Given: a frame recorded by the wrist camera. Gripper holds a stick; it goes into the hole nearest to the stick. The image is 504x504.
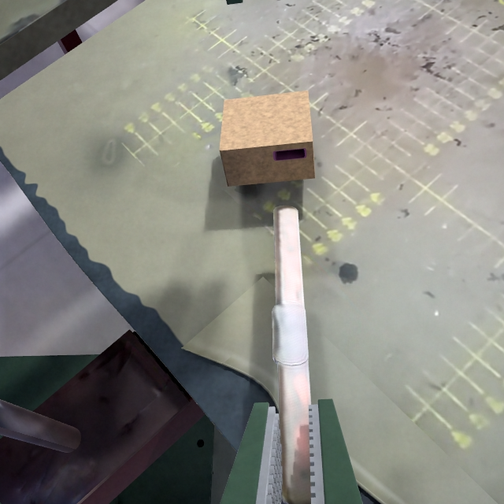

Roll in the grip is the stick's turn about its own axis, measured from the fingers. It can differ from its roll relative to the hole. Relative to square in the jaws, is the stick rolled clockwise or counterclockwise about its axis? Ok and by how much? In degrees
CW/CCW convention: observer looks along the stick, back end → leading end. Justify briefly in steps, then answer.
Across its leading end, its midline runs from (274, 206) to (295, 207)
Square in the fingers, that would run from (274, 207) to (295, 205)
So it's rolled about 10° clockwise
So: Clockwise, 10 degrees

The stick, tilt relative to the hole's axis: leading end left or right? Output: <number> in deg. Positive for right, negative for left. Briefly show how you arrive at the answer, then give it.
Leading end at (285, 206)
50 mm back along its center line: (289, 298)
If it were straight, that would be at (288, 295)
The difference has a component of 1.3 px right
At about 2.58 px/mm, that's 1.3 / 2.58 = 0.5 mm
Its back end leans asin(0.5 / 50) = 1° that way, so its leading end points left
So: -1

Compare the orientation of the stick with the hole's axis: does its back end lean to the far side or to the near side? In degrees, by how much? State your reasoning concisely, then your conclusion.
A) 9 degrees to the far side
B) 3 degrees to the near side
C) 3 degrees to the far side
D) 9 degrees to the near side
If it were straight, the stick would be seen about 43° from end-on
It's seen about 46° from end-on
Its back end leans 46 - 43 = 3° to the far side, so its leading end points to the near side
So: C

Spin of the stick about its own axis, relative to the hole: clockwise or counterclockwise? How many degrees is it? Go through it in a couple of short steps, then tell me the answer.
Across its leading end, its midline runs from (274, 206) to (295, 207)
Matched to the hole, that would run from (274, 207) to (295, 205)
So it's rolled about 10° clockwise
So: Clockwise, 10 degrees

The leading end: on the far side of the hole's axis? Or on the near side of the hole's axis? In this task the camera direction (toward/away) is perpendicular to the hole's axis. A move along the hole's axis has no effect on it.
Far side

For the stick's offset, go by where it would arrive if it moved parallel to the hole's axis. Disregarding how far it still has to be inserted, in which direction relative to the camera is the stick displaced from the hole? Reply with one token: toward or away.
away

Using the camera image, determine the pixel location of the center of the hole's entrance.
(289, 154)

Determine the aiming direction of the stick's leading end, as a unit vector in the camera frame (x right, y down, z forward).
[0.01, -0.77, 0.63]

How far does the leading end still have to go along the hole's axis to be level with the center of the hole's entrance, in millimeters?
25.1 mm

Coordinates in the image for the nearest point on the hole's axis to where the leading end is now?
(291, 190)

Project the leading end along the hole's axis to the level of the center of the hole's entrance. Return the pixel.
(284, 170)
